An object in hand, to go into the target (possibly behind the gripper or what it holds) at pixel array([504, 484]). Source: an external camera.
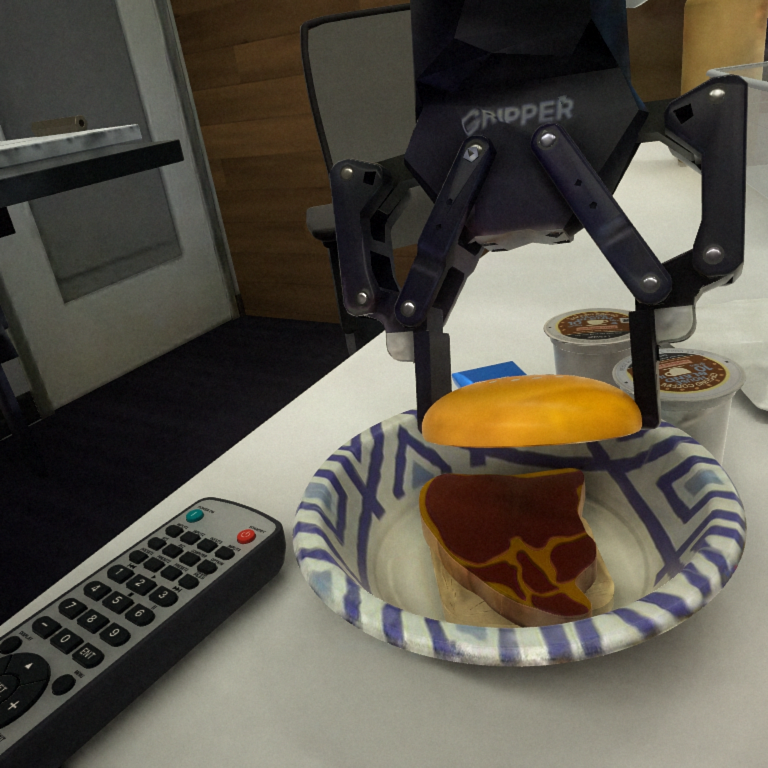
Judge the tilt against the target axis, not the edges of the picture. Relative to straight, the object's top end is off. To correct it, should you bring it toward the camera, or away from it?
toward
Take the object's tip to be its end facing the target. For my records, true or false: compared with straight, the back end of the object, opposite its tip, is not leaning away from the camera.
False
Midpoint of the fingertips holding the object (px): (537,449)
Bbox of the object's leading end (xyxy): [423, 423, 641, 449]
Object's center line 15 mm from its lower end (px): (526,389)
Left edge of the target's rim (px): (320,491)
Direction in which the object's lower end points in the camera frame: [0.07, 1.00, 0.03]
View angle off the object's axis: 84°
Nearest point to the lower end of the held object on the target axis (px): (500,434)
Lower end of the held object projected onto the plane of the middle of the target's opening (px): (531,484)
